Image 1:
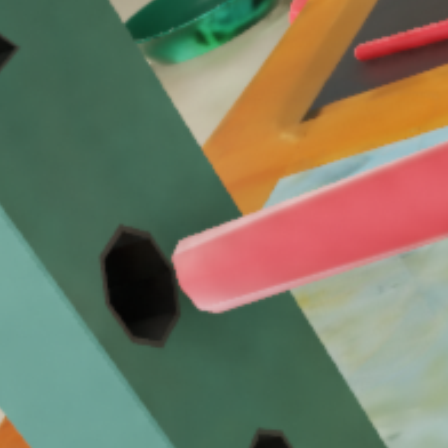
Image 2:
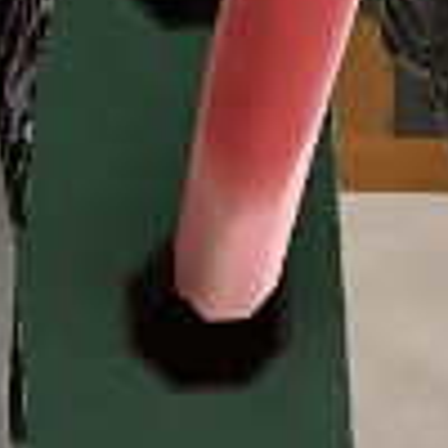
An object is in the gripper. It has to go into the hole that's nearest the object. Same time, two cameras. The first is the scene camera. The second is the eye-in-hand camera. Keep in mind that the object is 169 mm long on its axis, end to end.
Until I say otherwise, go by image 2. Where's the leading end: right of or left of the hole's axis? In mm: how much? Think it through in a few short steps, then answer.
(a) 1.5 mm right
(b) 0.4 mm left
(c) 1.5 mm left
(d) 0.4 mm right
Leading end at (225, 268), hole at (206, 311)
Gap along the axis ≈ 8.9 mm
Pushed straight in, it lands at (224, 311)
Its miss has a component of 17.6 px right
Scale that way ≈ 11.46 px/mm
Offset = 17.6 / 11.46 = 1.5 mm
Answer: a
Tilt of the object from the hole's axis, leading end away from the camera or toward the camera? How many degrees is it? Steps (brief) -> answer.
If it were straight, the object would be seen about 24° from end-on
It's seen about 18° from end-on
Its tail end leans 24 - 18 = 6° toward the camera, so its leading end points away from the camera
Answer: away, 6°
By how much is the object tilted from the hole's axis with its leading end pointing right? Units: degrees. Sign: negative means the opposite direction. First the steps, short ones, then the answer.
Leading end at (225, 268)
30 mm back along its center line: (230, 140)
If it were straight, that would be at (231, 102)
The difference has a component of 0.2 px right
At about 13.14 px/mm, that's 0.2 / 13.14 = 0.0 mm
Its tail end leans asin(0.0 / 30) = 0° that way
Answer: 0
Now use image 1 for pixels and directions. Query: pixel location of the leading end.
(195, 278)
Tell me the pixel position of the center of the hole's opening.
(141, 286)
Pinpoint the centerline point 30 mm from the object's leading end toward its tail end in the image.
(406, 194)
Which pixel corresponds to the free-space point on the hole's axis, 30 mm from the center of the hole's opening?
(352, 228)
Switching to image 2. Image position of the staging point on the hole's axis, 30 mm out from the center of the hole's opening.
(209, 155)
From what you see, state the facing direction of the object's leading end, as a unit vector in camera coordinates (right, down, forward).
[-0.05, 0.51, 0.86]
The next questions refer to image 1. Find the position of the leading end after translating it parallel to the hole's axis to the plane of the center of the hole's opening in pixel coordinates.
(136, 294)
